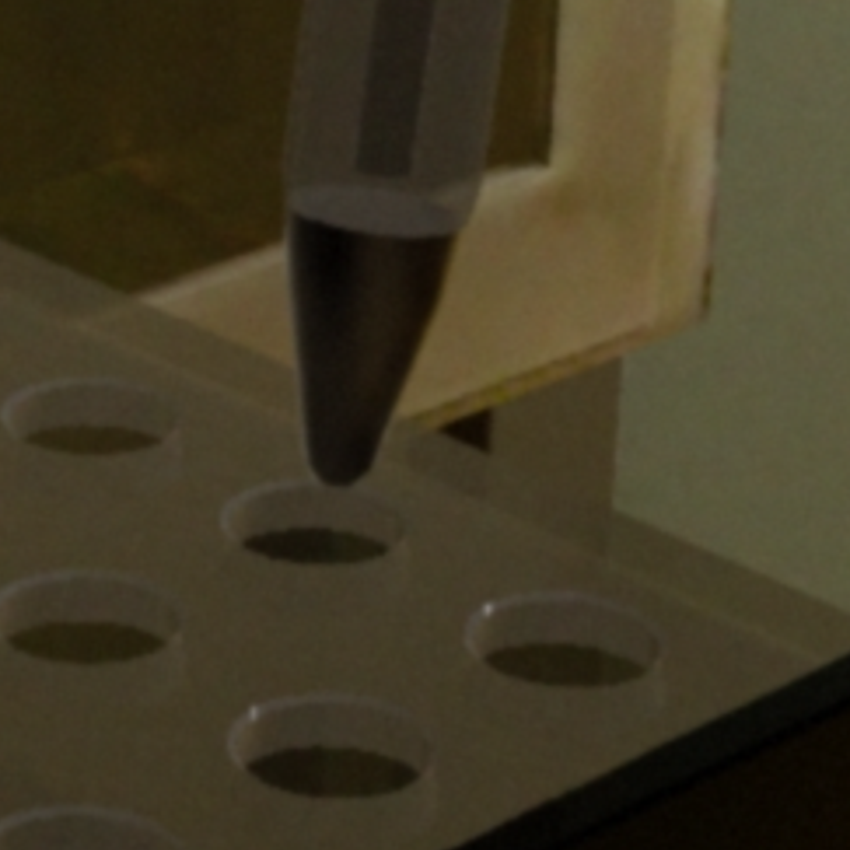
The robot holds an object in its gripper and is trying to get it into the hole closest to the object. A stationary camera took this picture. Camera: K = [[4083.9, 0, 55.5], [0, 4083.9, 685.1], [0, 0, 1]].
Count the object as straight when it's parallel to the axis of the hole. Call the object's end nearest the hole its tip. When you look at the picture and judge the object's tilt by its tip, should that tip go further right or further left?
The tip should go further right.

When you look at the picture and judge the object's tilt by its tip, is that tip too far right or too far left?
The tip is too far left.

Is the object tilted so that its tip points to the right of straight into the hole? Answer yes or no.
no

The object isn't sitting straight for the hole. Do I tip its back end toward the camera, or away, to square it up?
Toward

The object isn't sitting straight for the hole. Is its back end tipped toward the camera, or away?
Away
